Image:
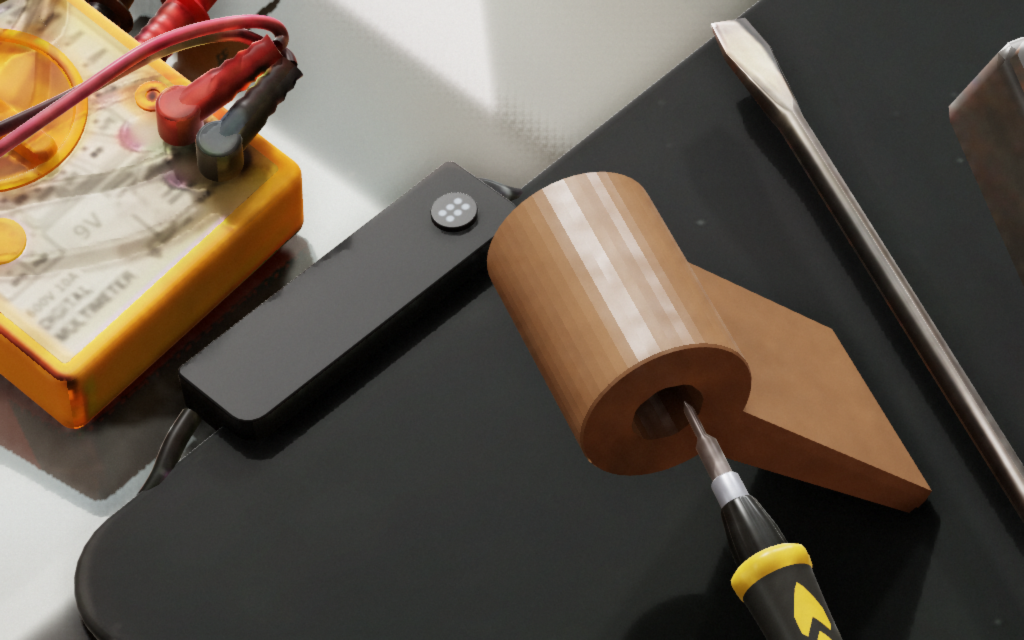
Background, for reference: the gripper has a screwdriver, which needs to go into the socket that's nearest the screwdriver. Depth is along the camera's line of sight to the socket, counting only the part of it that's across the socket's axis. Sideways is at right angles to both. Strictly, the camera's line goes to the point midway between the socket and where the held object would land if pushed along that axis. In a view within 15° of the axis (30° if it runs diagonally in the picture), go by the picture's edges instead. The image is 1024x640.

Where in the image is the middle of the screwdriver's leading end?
[684, 401]
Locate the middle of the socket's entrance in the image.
[667, 412]
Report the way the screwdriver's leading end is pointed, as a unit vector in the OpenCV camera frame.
[-0.39, -0.81, 0.44]
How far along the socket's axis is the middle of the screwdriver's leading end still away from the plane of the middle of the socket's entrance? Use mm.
0.9 mm
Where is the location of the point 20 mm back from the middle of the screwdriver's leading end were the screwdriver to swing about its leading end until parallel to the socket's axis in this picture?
[731, 484]
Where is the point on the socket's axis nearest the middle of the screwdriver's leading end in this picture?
[669, 416]
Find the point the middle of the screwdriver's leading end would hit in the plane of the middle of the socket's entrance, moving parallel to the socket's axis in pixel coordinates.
[682, 397]
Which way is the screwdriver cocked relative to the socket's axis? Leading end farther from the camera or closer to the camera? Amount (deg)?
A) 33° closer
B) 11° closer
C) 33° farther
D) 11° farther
B
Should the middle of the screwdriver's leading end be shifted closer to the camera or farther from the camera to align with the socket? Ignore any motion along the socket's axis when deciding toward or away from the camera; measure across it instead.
farther
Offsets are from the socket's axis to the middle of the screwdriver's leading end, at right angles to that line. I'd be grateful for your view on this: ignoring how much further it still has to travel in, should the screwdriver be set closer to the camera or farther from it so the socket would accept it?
farther
